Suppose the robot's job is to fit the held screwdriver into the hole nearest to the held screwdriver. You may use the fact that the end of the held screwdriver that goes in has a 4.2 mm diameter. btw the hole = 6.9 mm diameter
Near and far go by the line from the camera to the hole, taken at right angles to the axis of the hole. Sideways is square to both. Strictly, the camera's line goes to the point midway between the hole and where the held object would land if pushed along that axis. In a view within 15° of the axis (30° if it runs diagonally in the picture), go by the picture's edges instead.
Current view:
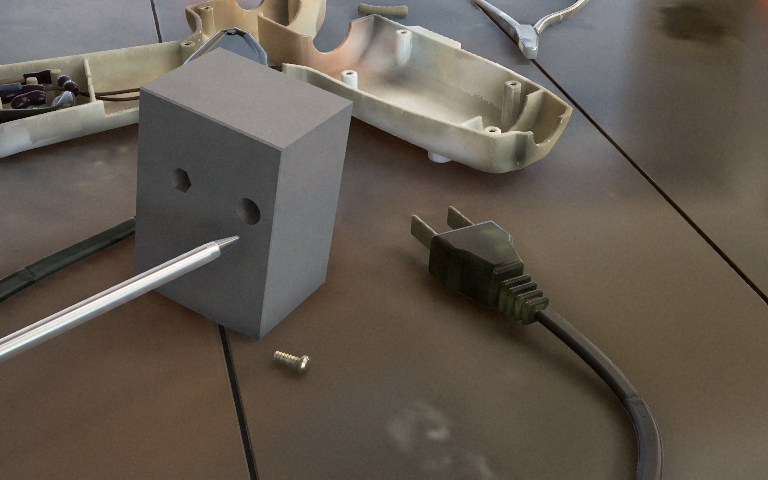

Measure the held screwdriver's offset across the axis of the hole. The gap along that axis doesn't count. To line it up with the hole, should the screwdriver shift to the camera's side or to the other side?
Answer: the camera's side

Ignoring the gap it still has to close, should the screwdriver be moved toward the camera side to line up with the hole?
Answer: Yes
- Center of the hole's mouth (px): [248, 211]

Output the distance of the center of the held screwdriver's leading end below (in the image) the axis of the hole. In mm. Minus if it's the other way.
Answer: 4

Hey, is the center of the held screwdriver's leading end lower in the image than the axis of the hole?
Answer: Yes
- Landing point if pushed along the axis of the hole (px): [249, 230]
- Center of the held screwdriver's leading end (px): [238, 238]
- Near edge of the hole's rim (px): [256, 205]

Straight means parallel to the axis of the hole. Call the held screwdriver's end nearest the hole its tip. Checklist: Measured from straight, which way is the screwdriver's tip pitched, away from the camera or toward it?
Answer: The tip is pitched 12° toward the camera.

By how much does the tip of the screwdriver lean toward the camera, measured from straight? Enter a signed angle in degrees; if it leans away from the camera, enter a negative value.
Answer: 12°
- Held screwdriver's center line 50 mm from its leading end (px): [46, 329]
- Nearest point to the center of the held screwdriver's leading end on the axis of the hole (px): [237, 219]
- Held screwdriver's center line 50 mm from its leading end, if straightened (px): [89, 348]

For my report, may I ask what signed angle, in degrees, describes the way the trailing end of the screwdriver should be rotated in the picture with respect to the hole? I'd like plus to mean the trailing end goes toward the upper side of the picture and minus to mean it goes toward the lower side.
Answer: -9°

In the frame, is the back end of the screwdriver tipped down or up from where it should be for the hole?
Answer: up
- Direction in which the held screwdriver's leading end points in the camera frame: [0.69, -0.37, 0.62]
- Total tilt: 15°
